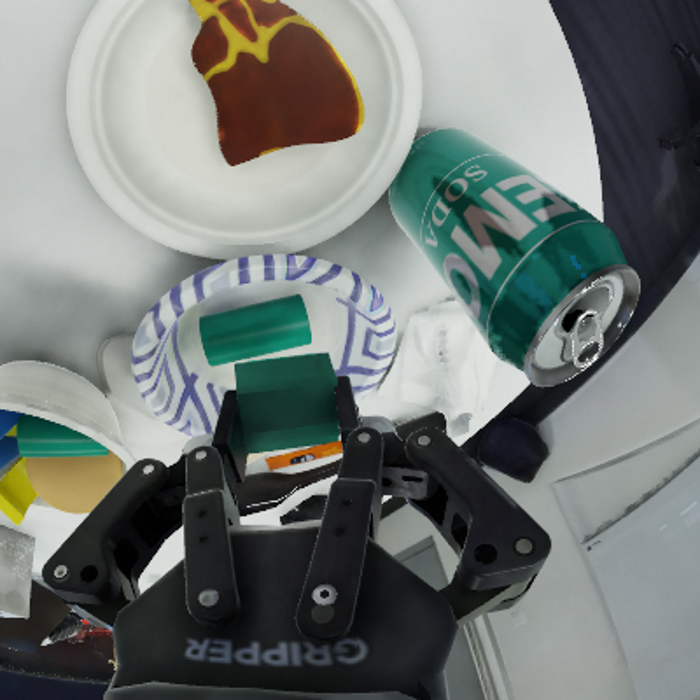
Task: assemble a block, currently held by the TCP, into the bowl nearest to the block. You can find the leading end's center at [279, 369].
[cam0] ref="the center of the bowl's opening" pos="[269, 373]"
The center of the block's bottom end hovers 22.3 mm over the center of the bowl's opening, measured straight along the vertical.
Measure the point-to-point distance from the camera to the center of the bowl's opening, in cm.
22.3 cm
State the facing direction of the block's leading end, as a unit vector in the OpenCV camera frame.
[-0.14, -0.64, 0.75]
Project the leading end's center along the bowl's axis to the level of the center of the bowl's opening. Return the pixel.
[272, 336]
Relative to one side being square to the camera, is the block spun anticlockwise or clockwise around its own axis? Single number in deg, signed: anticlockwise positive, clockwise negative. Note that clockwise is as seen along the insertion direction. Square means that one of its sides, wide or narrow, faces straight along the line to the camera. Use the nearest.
-5.3
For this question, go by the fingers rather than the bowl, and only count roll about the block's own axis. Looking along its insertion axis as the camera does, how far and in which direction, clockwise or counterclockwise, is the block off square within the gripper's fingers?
It's 8.6° clockwise off square in the fingers.
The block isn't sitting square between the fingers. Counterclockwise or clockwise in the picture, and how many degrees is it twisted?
Clockwise, 8.6°
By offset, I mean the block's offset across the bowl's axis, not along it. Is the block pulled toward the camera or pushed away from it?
pulled
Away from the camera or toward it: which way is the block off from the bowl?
toward
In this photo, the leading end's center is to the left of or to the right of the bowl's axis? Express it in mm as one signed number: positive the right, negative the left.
5.4
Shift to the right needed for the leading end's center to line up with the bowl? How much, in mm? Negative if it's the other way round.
-5.4
